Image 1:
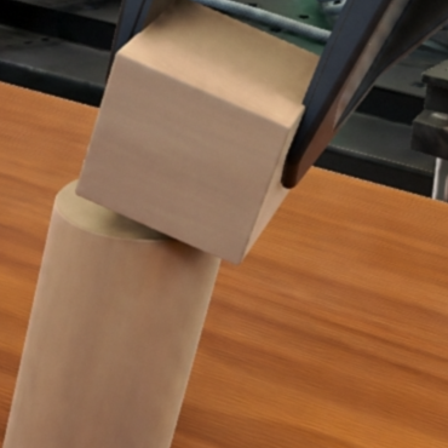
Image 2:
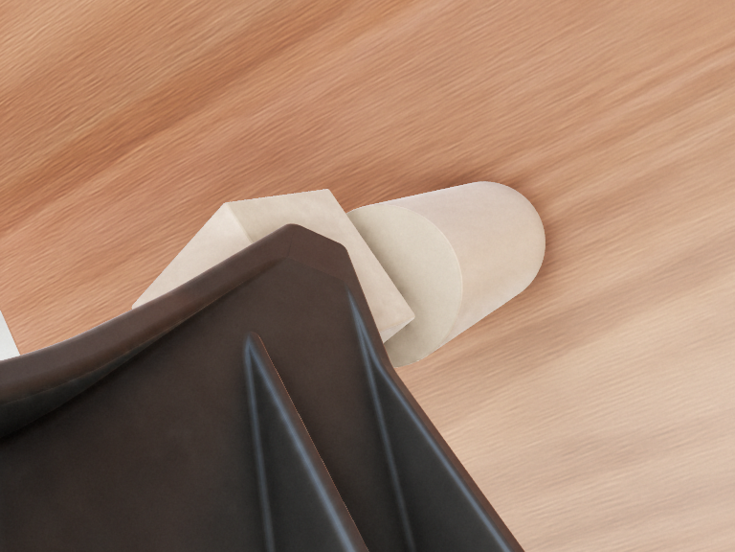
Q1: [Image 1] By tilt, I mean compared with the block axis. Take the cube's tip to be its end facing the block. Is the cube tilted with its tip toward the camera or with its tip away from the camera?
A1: It's tilted 10° with its tip away from the camera.
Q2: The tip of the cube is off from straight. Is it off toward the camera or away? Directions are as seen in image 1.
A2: away
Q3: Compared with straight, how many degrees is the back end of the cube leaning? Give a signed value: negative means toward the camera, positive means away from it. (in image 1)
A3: -10°
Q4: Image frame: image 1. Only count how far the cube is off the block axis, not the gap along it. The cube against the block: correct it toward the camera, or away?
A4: away
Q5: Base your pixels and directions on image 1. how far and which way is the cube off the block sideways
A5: 7 mm right
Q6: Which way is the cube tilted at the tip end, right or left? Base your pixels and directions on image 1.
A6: Left
